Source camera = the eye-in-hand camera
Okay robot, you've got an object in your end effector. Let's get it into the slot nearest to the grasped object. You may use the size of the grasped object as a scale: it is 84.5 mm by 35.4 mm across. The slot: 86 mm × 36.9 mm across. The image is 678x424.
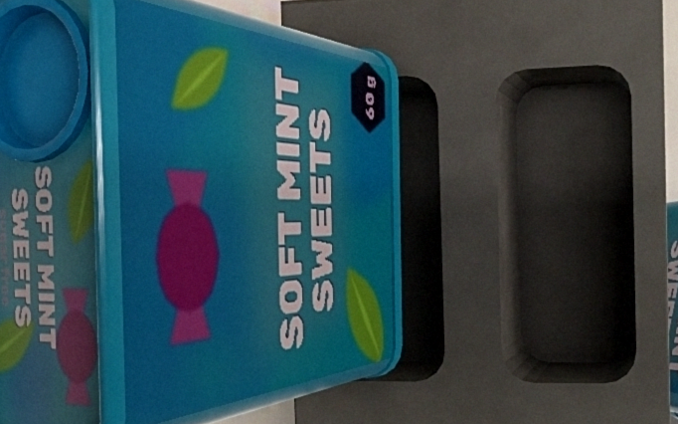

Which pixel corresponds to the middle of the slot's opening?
(378,230)

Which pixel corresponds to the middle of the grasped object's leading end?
(341,214)

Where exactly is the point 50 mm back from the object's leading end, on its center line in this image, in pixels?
(216,215)

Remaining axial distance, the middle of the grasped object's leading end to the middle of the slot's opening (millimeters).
20 mm

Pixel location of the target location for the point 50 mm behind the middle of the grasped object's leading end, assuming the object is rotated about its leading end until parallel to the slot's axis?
(262,215)

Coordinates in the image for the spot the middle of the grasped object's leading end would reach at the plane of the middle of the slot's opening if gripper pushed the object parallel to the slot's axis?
(365,214)

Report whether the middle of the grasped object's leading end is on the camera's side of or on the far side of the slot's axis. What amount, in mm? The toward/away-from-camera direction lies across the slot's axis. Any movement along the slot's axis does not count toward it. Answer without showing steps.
far side, 4 mm

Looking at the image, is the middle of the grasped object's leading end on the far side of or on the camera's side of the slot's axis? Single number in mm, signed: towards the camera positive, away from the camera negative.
-4

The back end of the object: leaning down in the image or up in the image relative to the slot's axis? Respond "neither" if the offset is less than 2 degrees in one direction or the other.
neither

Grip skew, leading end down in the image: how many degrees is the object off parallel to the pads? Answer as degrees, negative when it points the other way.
0

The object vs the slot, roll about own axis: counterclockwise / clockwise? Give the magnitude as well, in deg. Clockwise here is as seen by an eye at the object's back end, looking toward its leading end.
clockwise, 1 degree

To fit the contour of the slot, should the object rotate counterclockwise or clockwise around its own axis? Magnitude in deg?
counterclockwise, 1 degree

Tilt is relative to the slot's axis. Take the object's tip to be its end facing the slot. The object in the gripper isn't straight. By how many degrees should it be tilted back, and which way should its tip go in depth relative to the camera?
13°, tip away from the camera

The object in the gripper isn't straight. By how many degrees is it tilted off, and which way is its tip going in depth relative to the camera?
13°, tip toward the camera

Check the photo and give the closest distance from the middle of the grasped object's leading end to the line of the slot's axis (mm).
6 mm
